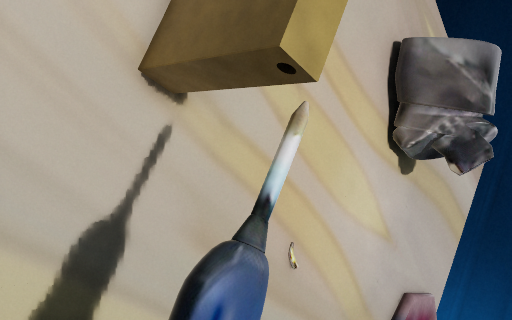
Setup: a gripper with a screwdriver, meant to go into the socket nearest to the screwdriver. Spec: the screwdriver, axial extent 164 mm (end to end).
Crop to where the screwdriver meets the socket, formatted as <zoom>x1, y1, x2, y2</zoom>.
<zoom>280, 40, 430, 190</zoom>
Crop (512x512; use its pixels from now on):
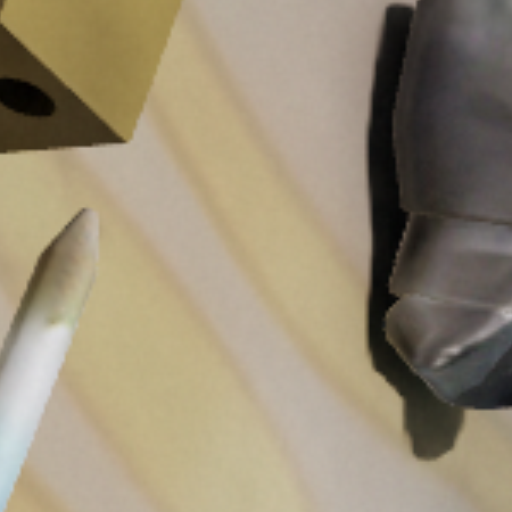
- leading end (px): (89, 210)
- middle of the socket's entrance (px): (22, 97)
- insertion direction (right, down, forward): [0.35, -0.90, 0.24]
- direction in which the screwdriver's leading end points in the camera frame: [0.35, -0.88, 0.33]
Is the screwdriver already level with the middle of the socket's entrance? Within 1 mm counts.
no
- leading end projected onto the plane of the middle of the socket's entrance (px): (118, 134)
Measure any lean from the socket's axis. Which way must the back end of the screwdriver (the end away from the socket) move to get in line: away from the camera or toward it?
Away from the camera
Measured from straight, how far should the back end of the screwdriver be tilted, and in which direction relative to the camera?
5°, away from the camera
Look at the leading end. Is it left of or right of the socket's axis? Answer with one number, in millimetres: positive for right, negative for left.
9.8
